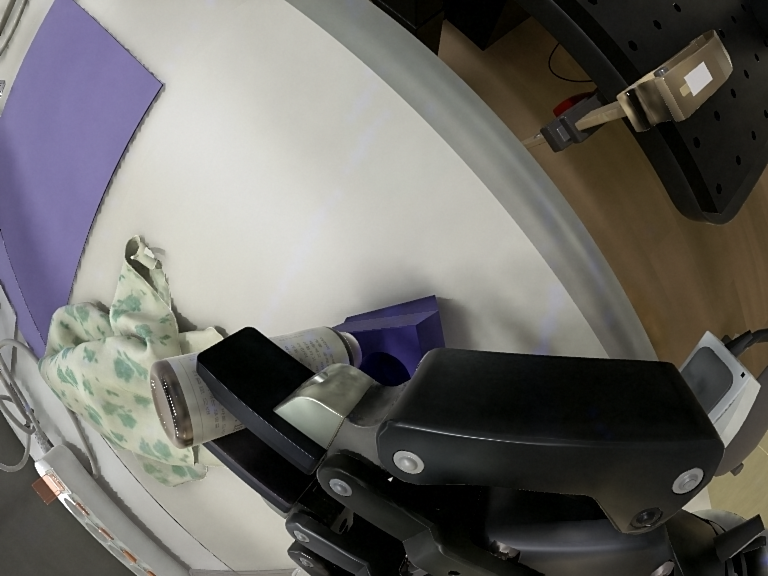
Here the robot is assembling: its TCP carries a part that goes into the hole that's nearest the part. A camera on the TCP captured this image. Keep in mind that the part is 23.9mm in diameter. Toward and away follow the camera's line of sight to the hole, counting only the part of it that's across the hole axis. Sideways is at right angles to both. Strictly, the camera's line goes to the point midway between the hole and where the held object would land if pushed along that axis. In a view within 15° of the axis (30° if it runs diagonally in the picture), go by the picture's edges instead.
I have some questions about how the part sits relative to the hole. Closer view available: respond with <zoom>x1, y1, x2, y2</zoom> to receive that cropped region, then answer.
<zoom>60, 150, 430, 520</zoom>
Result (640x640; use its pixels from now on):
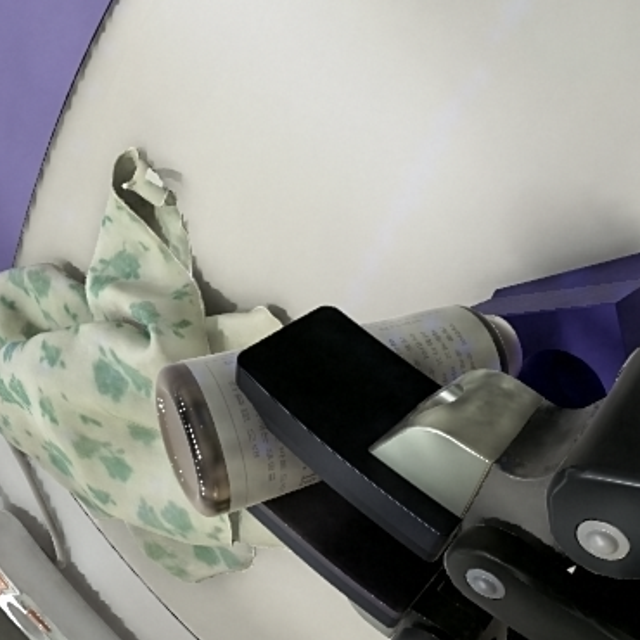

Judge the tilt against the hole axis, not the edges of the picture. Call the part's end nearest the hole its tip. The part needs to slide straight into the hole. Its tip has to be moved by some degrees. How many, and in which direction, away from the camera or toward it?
6 degrees, away from the camera.

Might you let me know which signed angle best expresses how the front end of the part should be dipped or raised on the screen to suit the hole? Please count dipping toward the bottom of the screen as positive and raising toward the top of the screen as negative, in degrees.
-8°

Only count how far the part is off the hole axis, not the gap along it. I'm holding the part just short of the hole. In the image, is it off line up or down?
up

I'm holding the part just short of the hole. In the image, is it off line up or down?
up
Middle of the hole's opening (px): (559, 399)
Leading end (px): (494, 350)
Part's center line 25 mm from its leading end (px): (404, 379)
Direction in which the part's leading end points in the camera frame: [0.60, -0.08, 0.80]
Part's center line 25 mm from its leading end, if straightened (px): (419, 390)
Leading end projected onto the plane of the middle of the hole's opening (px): (520, 336)
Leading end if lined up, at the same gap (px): (536, 418)
